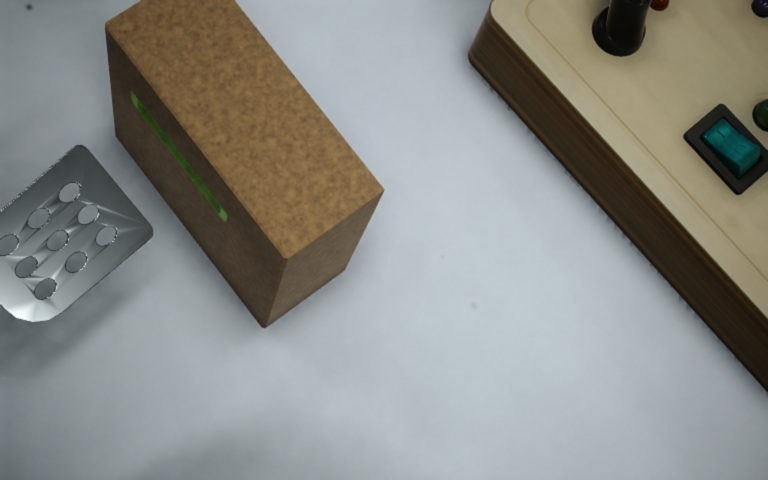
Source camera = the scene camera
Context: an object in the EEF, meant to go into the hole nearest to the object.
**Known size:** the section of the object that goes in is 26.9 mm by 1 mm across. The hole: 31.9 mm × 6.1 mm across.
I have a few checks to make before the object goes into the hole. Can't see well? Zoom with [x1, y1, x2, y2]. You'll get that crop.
[0, 80, 350, 430]
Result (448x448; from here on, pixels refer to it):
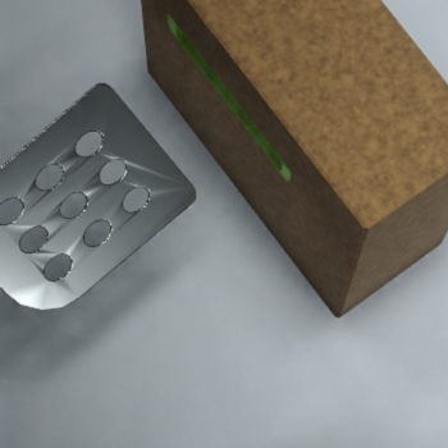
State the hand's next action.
Tilt the object's rear end 6° toward the top of the picture and 7° away from the viewer, pivoting on its leading end. Roll it 22° anticlockwise, as seen from its rear end. Then push it straight in.
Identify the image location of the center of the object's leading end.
(153, 137)
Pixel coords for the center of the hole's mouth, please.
(228, 98)
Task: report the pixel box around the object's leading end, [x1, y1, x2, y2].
[105, 78, 200, 194]
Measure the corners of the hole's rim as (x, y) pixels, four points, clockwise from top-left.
(175, 23), (282, 162), (281, 172), (175, 35)
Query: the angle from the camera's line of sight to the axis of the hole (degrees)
78
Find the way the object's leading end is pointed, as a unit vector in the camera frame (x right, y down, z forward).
[0.66, -0.64, 0.39]
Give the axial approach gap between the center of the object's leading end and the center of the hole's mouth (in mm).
15
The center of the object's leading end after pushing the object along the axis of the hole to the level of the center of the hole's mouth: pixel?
(223, 91)
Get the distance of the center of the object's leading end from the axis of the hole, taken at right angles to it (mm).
2
